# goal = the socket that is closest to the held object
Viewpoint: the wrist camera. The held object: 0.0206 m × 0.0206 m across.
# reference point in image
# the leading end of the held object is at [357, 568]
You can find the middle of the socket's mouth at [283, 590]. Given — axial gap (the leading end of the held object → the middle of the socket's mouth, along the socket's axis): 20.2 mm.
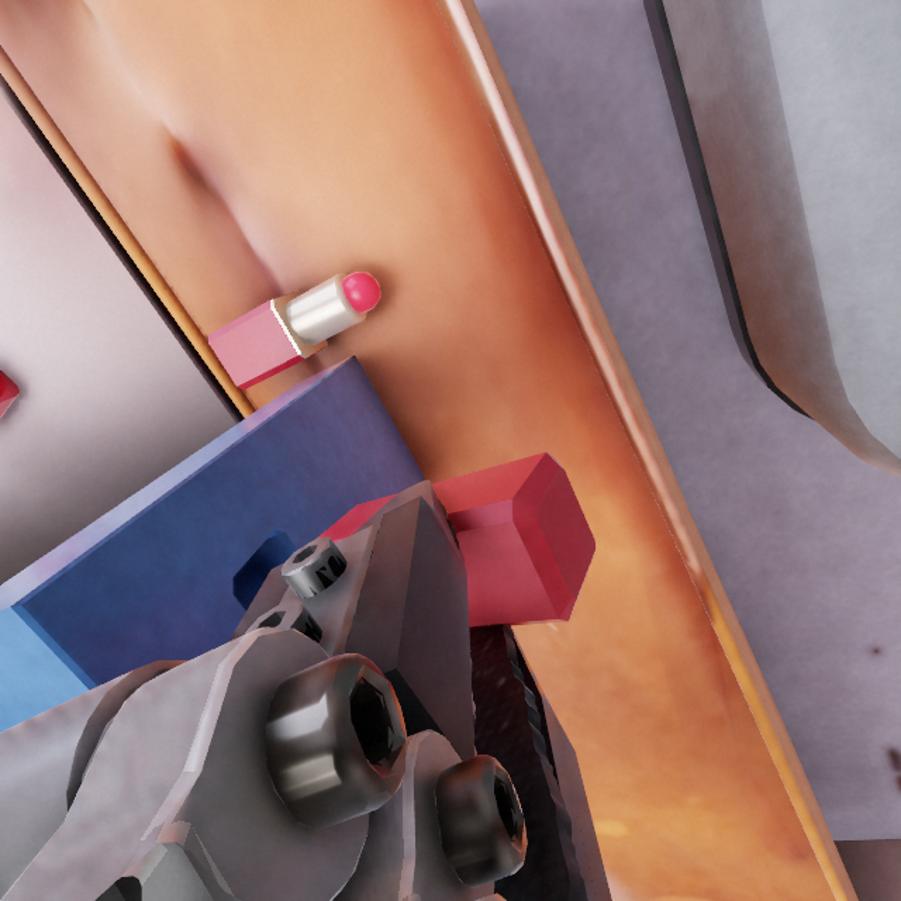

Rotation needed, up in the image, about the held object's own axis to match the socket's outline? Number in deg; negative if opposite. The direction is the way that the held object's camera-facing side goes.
-7

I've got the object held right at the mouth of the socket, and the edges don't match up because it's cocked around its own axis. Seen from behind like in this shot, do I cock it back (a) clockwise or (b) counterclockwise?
b

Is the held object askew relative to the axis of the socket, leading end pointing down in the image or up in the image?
Up

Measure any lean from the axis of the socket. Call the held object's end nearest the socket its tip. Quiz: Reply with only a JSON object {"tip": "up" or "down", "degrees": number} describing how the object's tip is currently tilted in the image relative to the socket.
{"tip": "up", "degrees": 5}

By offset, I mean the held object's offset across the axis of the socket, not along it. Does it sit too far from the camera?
No.

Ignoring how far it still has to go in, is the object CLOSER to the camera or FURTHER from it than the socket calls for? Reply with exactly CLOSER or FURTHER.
CLOSER
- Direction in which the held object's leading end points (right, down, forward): [-0.79, 0.25, 0.56]
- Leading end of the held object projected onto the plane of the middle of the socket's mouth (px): [281, 592]

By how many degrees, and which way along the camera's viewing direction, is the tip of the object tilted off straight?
12° away from the camera

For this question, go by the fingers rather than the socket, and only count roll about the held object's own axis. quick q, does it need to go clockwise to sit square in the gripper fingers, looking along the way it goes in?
no

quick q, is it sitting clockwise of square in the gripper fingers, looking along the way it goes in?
yes
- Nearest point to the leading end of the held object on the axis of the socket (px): [358, 565]

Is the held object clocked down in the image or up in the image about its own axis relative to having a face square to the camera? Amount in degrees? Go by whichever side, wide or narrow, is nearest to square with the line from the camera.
Down, 27 degrees
